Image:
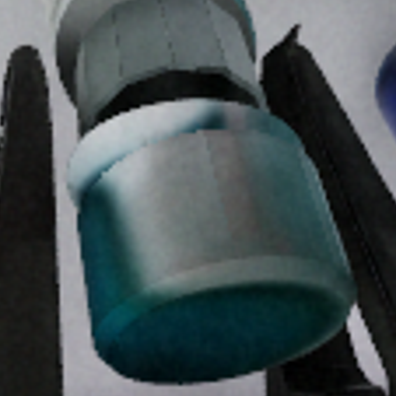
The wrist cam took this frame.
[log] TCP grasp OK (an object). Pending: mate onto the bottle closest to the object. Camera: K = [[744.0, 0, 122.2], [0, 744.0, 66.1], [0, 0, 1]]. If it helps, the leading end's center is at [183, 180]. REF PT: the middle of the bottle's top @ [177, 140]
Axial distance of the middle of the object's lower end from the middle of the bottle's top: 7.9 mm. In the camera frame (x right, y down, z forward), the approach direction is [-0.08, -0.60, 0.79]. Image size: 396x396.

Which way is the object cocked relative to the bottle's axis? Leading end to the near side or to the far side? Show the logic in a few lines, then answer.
If it were straight, the object would be seen about 47° from end-on
It's seen about 62° from end-on
Its rear end leans 62 - 47 = 15° to the far side, so its leading end points to the near side
=> near side
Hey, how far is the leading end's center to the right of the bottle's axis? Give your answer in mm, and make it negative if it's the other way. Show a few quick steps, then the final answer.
Leading end at [183, 180], bottle at [177, 140]
Gap along the axis ≈ 7.9 mm
Pushed straight on, it lands at [176, 144]
Its miss has a component of 2.0 px left
Scale that way ≈ 6.32 px/mm
Offset = 2.0 / 6.32 = 0.3 mm
=> -0.3
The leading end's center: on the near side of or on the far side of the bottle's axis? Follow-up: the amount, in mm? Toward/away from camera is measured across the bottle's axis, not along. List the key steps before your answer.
Leading end at [183, 180], bottle at [177, 140]
Gap along the axis ≈ 7.9 mm
Pushed straight on, it lands at [176, 144]
Its miss has a component of 3.4 px to the far side
Scale that way ≈ 4.58 px/mm
Offset = 3.4 / 4.58 = 0.7 mm
=> 0.7 mm to the far side
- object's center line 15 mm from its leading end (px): [199, 276]
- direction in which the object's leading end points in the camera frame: [-0.09, -0.80, 0.60]
